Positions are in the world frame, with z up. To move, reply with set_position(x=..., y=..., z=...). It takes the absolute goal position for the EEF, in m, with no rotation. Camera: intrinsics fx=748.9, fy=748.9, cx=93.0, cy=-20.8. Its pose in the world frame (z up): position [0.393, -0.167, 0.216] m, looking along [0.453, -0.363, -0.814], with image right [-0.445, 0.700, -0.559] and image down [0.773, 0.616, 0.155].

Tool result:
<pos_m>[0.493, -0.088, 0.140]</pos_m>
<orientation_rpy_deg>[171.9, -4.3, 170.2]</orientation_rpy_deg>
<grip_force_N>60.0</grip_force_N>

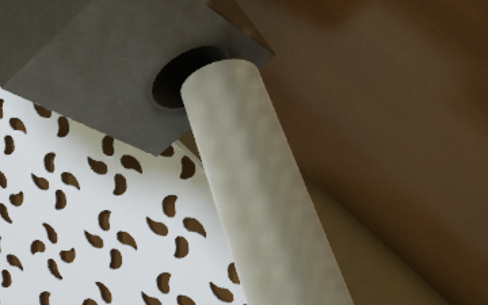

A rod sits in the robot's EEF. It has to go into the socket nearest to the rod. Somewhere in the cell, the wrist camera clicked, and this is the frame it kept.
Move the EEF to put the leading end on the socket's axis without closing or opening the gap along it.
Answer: set_position(x=0.496, y=-0.089, z=0.142)
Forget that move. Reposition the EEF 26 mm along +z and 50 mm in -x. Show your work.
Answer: Now at [0.493, -0.088, 0.140]
Move by [-0.050, 0.000, 0.026]
x: 0.493 - 0.050 = 0.443
y: -0.088 + 0.000 = -0.088
z: 0.140 + 0.026 = 0.166
So: set_position(x=0.443, y=-0.088, z=0.166)
